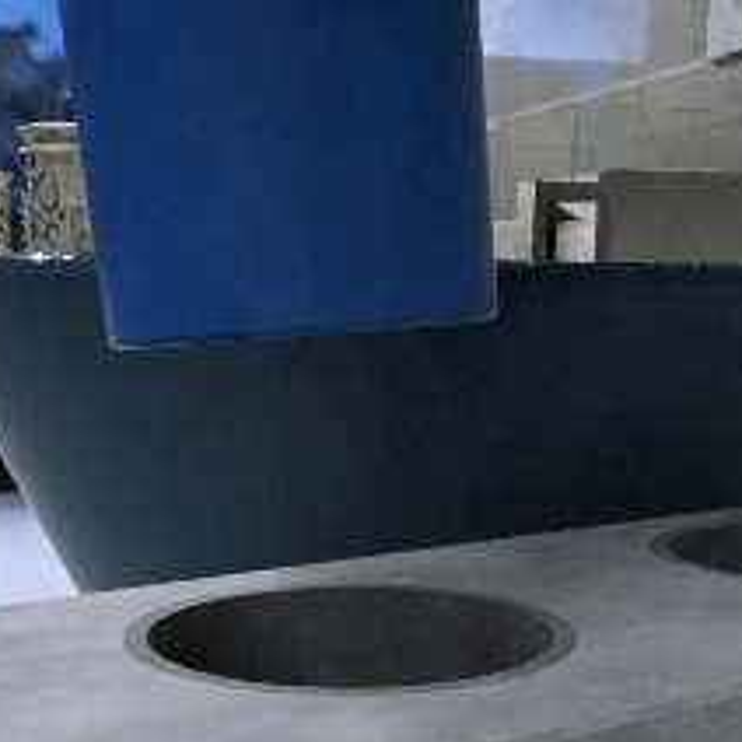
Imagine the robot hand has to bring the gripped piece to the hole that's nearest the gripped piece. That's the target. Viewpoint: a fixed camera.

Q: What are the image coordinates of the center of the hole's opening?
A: [352, 631]
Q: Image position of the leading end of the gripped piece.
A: [306, 334]
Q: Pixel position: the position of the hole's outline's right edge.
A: [552, 630]
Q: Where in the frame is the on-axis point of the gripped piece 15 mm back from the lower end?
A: [282, 117]
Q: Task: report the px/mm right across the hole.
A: 12.7
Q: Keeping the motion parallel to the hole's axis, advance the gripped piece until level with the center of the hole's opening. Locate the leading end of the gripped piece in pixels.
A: [312, 613]
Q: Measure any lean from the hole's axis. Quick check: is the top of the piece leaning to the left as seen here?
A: Yes.
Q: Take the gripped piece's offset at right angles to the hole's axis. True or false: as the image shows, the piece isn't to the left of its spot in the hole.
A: False
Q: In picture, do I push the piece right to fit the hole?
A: Yes
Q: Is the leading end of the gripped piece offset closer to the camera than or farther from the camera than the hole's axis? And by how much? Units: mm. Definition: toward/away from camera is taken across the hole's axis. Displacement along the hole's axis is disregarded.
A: 6.1 mm farther
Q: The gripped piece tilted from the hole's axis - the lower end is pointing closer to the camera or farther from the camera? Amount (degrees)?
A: 3 degrees closer
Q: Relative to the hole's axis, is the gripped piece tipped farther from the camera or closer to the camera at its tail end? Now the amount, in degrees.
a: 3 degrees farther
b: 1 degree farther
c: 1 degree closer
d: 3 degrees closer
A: a
